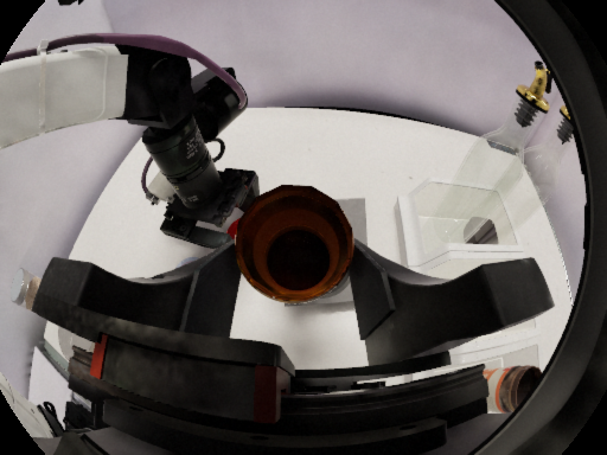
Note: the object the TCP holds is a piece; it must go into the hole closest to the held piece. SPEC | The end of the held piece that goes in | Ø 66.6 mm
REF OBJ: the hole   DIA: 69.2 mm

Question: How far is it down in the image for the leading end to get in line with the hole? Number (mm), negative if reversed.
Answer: 10.0

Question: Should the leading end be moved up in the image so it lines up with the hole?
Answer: no

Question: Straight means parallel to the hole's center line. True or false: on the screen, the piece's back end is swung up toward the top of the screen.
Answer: True

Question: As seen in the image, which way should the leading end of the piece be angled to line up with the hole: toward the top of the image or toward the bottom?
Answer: top

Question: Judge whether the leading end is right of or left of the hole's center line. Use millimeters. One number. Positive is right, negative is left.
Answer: -27.0

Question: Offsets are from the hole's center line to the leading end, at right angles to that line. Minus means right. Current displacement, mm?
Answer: 27.0 mm

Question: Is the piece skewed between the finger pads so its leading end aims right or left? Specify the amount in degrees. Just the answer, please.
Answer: 1° left

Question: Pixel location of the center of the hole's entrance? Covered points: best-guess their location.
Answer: [322, 266]

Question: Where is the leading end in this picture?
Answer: [298, 261]

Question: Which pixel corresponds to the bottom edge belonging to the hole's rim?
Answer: [321, 294]

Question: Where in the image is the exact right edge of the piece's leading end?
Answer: [327, 261]

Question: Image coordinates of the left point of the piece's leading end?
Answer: [269, 260]

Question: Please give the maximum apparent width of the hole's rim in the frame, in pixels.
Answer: 59

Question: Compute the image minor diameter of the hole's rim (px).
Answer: 57

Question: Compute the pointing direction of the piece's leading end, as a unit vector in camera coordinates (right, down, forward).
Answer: [0.00, 0.21, 0.98]

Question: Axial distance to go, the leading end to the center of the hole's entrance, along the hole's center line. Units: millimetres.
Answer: Hard to tell when looking along the axis: roughly 5 to 33 mm. A side view would settle it.

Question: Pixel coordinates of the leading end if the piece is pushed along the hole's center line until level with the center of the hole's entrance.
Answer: [298, 258]

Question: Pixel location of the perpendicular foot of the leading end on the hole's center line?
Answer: [323, 270]
